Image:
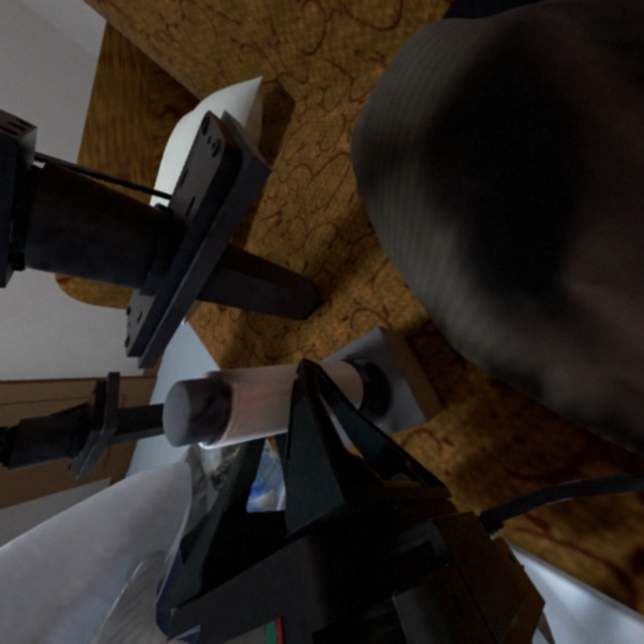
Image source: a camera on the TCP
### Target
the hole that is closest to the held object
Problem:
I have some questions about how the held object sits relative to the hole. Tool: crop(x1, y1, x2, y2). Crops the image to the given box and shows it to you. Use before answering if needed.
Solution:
crop(140, 200, 530, 590)
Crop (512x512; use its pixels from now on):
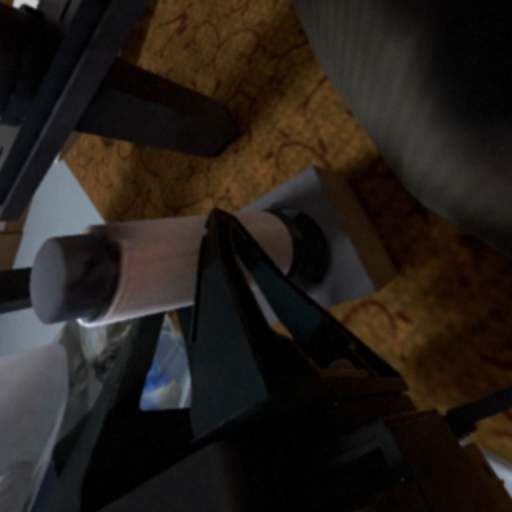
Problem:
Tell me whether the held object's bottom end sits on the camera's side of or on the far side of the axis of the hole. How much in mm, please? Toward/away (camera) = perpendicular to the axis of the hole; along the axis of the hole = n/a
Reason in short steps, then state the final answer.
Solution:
Leading end at (268, 246), hole at (290, 250)
Gap along the axis ≈ 2.1 mm
Pushed straight in, it lands at (270, 246)
Its miss has a component of 18.7 px away from the camera
Scale that way ≈ 1.37 px/mm
Offset = 18.7 / 1.37 = 13.6 mm
=> 13.6 mm to the far side
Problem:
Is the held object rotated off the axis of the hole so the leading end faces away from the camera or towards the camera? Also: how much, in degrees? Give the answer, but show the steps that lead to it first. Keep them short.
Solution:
If it were straight, the held object would be seen about 34° from end-on
It's seen about 30° from end-on
Its rear end leans 34 - 30 = 4° towards the camera, so its leading end points away from the camera
=> 4° away
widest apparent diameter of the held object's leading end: 78 px
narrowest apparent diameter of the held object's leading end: 64 px
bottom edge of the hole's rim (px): (299, 294)
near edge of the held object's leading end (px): (302, 240)
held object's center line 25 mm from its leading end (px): (246, 250)
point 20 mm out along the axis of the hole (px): (272, 254)
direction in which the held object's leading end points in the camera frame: [0.57, 0.16, 0.80]
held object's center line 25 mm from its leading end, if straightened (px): (243, 250)
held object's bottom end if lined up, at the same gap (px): (288, 250)
